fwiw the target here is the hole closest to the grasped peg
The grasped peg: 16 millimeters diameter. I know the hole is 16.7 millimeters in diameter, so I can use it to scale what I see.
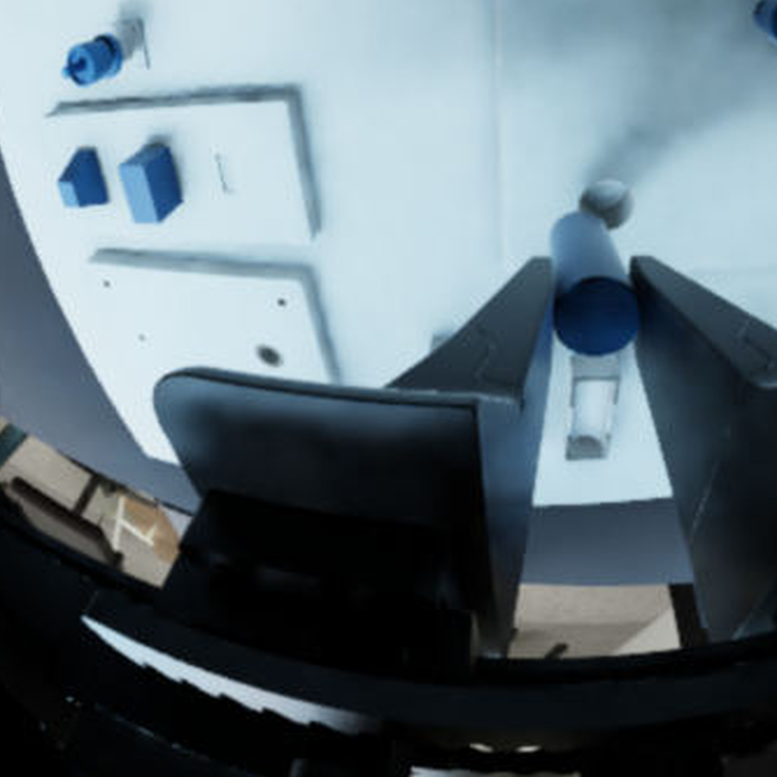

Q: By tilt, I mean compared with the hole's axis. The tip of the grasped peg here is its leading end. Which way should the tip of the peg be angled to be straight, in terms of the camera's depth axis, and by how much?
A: Toward the camera, 15°
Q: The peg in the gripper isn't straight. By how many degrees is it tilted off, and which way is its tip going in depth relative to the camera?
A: 15°, tip away from the camera
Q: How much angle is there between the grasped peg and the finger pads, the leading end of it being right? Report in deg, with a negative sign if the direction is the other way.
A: 1
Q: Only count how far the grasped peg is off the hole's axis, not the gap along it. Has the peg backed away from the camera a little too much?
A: No
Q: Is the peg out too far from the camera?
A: No
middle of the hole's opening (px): (606, 206)
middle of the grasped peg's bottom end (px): (579, 240)
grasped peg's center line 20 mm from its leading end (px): (585, 265)
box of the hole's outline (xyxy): [578, 180, 634, 230]
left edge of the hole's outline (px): (579, 213)
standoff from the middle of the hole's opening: 19.4 mm
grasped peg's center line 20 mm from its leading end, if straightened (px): (587, 285)
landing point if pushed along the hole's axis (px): (572, 205)
